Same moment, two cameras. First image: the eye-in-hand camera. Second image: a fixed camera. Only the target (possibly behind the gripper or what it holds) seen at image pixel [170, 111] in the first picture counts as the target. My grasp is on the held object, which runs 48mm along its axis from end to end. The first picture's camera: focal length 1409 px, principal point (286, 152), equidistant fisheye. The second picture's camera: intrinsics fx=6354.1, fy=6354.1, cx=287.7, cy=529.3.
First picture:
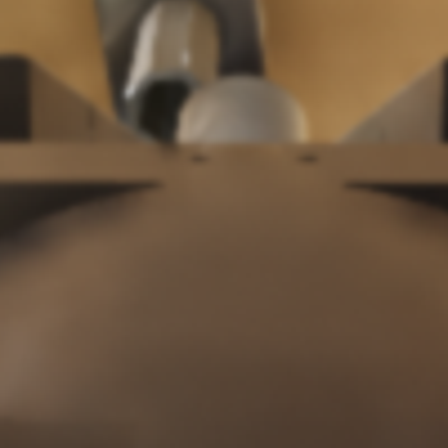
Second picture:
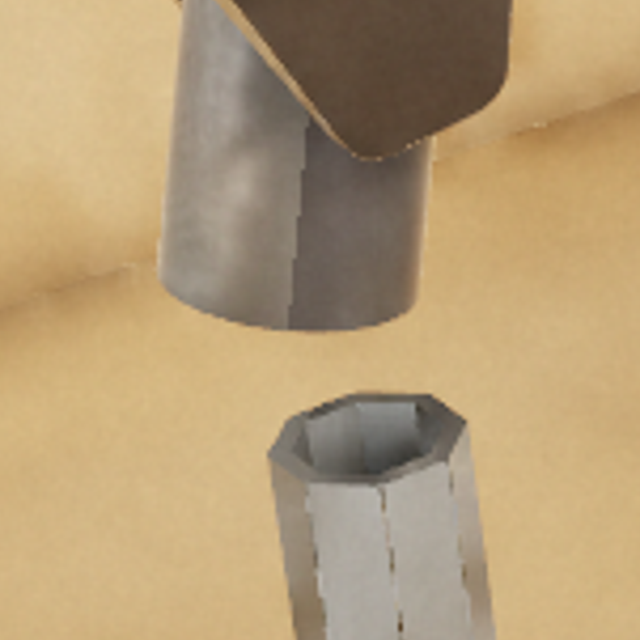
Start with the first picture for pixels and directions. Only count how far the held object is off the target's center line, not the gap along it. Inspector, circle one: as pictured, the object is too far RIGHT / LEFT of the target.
Right
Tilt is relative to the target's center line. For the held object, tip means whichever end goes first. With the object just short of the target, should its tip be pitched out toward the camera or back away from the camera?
Back away from the camera
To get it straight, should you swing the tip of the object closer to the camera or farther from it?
farther
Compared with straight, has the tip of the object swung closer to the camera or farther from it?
closer
